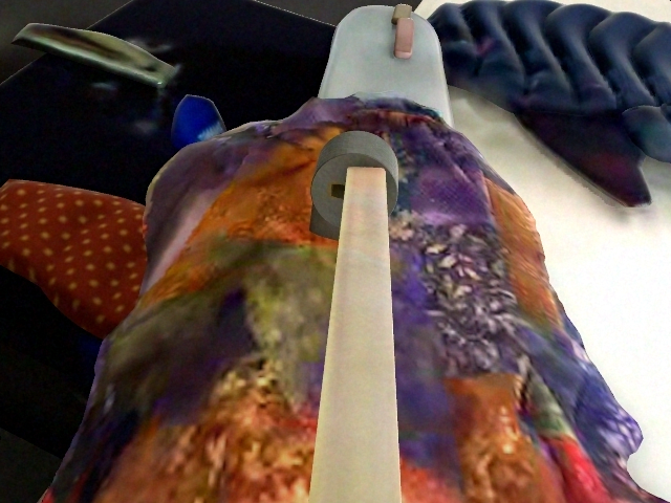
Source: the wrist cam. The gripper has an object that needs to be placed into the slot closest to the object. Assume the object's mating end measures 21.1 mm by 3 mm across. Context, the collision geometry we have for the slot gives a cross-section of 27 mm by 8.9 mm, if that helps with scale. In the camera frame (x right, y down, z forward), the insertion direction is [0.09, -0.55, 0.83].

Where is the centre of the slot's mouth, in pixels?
(353, 193)
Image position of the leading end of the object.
(366, 169)
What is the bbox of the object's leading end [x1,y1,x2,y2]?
[348, 166, 384, 172]
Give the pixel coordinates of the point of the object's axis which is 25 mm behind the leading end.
(365, 185)
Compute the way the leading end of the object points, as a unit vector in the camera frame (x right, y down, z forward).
[0.06, -0.46, 0.88]
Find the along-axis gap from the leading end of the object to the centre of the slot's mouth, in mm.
1
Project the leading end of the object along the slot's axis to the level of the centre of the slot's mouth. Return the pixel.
(366, 168)
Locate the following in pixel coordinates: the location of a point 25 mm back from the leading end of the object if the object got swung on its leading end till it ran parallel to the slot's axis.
(364, 189)
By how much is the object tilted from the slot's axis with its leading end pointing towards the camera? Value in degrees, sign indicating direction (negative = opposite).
-6
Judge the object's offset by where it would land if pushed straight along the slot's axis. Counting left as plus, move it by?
5 mm
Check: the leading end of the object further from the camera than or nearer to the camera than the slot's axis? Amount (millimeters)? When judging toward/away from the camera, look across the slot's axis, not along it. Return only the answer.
17 mm nearer
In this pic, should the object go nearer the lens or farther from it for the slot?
Farther
